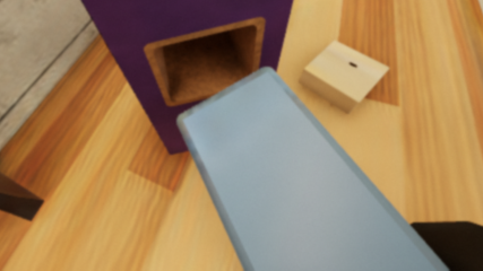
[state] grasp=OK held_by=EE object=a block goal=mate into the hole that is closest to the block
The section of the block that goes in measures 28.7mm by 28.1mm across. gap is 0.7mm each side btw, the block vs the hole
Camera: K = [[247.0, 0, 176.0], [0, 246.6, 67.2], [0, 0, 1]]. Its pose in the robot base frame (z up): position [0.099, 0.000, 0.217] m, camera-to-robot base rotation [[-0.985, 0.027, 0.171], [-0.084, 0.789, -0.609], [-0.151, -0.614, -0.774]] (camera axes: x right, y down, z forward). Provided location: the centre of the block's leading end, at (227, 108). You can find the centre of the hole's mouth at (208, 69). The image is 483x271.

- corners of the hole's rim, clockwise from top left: (151, 48), (257, 23), (250, 85), (172, 103)
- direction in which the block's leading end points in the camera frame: [-0.39, -0.71, 0.59]
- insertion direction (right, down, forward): [-0.15, -0.76, 0.63]
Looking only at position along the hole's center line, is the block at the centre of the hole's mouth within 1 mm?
no
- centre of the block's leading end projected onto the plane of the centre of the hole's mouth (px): (217, 75)
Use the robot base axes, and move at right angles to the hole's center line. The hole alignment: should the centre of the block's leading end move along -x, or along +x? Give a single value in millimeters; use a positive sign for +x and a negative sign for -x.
2.7
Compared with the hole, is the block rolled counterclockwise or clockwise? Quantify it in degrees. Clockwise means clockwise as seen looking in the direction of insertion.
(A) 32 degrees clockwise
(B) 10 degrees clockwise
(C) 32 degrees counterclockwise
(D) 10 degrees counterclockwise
D
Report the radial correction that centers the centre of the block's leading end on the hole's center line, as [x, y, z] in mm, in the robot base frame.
[2.7, 0.7, 4.1]
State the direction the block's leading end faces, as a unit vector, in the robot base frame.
[0.46, -0.89, 0.04]
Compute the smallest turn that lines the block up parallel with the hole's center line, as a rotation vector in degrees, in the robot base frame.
[2, 0, -14]
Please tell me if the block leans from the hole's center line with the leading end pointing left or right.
left
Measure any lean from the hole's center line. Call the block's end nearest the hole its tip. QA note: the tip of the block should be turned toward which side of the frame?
Right
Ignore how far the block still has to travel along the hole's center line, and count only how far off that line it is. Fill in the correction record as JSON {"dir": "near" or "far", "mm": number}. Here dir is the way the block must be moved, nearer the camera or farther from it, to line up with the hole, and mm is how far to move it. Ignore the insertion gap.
{"dir": "near", "mm": 4.4}
